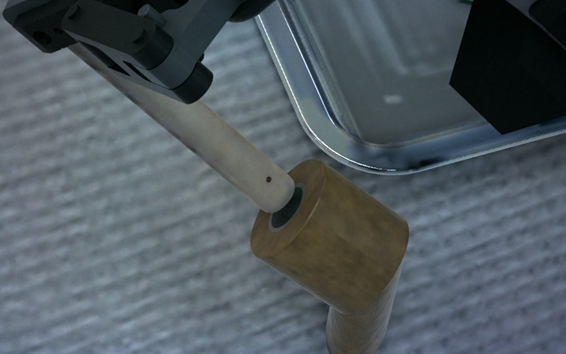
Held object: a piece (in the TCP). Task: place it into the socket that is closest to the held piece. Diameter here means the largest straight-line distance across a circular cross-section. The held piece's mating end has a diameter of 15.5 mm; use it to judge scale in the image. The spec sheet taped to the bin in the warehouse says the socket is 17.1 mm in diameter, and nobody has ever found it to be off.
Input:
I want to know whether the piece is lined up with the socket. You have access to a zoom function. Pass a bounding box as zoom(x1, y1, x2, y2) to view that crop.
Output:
zoom(150, 90, 320, 260)
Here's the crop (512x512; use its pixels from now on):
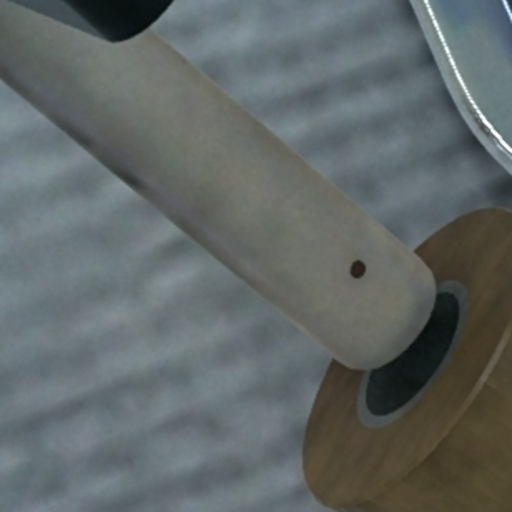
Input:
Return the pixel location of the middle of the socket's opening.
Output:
(412, 354)
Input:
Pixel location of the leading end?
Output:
(396, 324)
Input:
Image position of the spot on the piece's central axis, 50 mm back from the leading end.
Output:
(106, 80)
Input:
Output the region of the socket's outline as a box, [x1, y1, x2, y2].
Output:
[365, 292, 459, 416]
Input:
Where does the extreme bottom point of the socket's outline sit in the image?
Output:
(371, 414)
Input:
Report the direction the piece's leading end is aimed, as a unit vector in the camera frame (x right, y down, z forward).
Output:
[0.66, 0.56, 0.49]
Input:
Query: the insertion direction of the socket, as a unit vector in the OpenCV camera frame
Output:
[0.76, 0.52, 0.39]
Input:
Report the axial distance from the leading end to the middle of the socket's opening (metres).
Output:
0.0032 m
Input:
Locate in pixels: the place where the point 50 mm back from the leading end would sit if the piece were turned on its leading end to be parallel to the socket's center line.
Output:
(66, 99)
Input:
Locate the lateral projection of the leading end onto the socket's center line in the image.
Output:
(392, 340)
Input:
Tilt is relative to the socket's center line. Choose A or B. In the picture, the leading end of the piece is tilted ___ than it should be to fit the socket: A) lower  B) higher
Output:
A
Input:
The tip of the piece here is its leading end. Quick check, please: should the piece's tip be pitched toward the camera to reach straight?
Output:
Yes
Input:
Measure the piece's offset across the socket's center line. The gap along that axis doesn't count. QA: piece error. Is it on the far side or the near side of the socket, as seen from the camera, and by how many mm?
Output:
Far side, 1.7 mm
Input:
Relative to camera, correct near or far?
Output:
Near
